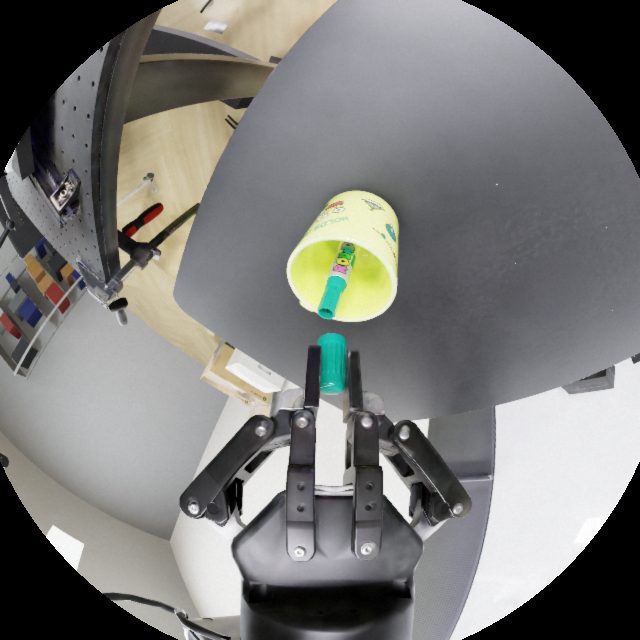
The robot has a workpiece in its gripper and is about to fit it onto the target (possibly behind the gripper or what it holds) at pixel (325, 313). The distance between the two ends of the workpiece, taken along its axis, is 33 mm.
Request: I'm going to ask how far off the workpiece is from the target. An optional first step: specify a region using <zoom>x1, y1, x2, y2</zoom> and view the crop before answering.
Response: <zoom>280, 290, 400, 410</zoom>
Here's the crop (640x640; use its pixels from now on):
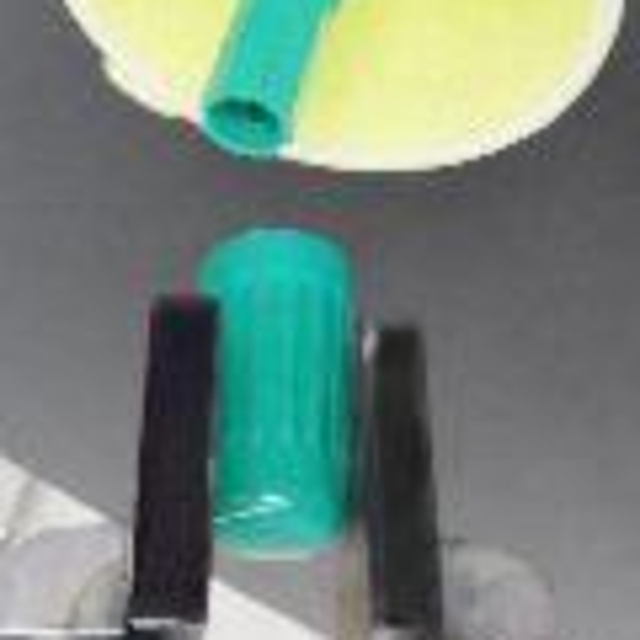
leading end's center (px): [276, 273]
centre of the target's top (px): [245, 123]
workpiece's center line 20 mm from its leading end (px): [273, 429]
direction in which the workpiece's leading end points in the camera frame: [0.04, -0.77, 0.63]
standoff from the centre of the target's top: 23.1 mm
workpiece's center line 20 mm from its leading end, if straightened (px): [228, 424]
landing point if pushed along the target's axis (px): [321, 125]
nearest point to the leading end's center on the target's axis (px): [193, 268]
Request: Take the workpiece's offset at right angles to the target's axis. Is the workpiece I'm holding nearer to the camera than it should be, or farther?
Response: It's nearer than it should be.
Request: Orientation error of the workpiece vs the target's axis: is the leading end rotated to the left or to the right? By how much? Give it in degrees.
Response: left, 13°
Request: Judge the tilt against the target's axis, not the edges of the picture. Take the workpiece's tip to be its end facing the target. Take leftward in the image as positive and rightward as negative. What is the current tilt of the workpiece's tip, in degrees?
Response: 13°
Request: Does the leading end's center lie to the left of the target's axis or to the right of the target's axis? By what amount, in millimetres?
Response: right, 9.2 mm
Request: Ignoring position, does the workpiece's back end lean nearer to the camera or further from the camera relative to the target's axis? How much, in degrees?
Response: nearer, 3°
